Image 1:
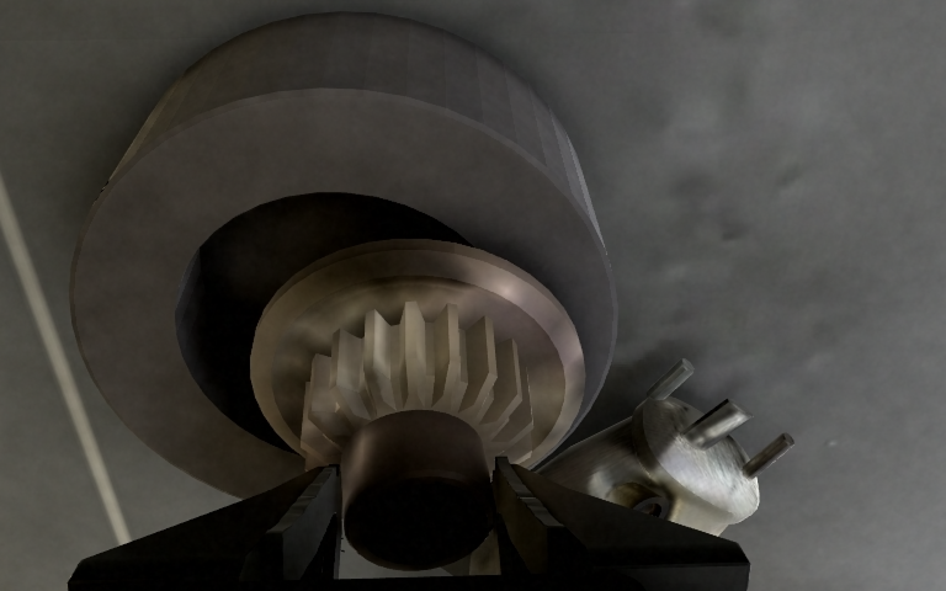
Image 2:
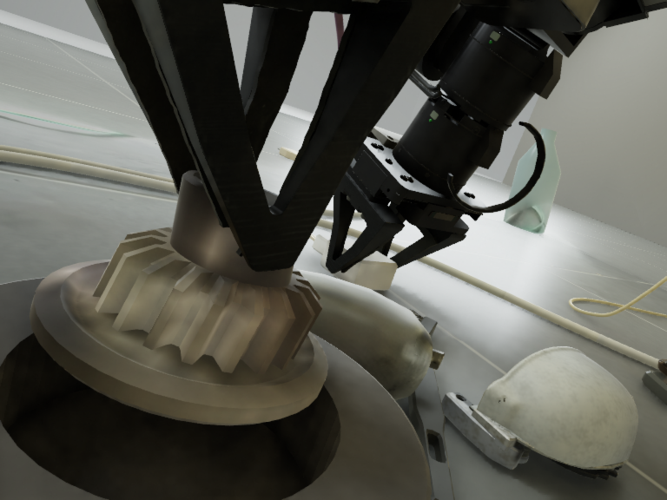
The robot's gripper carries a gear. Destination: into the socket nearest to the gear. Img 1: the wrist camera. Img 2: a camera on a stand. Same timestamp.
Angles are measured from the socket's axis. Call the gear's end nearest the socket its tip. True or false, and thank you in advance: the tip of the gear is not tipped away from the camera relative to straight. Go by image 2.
True
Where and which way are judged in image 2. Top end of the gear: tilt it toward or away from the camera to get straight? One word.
toward
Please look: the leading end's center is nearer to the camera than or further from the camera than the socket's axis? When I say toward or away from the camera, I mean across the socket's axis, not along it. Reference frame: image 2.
Further
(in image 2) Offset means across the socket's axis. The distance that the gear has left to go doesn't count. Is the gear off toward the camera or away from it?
away
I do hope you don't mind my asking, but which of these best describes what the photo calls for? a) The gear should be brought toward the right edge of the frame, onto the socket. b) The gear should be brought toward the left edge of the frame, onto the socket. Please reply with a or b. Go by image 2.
a
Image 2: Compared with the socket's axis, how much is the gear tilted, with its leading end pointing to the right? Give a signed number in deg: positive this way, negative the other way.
-3
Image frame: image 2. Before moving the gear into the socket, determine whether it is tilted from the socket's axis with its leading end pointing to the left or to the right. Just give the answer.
Left
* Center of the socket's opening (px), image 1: (350, 344)
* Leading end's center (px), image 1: (420, 369)
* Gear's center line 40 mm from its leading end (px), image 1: (418, 503)
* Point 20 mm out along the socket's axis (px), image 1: (343, 400)
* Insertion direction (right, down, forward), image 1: [-0.04, -0.59, 0.81]
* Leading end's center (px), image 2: (188, 339)
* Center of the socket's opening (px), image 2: (187, 386)
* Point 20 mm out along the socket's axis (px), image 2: (209, 316)
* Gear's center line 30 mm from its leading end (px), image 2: (224, 242)
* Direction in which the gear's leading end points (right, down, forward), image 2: [-0.37, 0.90, 0.21]
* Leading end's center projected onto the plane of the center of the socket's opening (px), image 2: (185, 350)
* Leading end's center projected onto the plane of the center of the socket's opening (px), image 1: (420, 359)
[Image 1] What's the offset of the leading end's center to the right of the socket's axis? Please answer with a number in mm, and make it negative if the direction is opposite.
17
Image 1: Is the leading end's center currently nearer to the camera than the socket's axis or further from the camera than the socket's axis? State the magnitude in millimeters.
Further, 4 mm
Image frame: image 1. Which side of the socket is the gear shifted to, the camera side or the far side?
The far side, 4 mm.
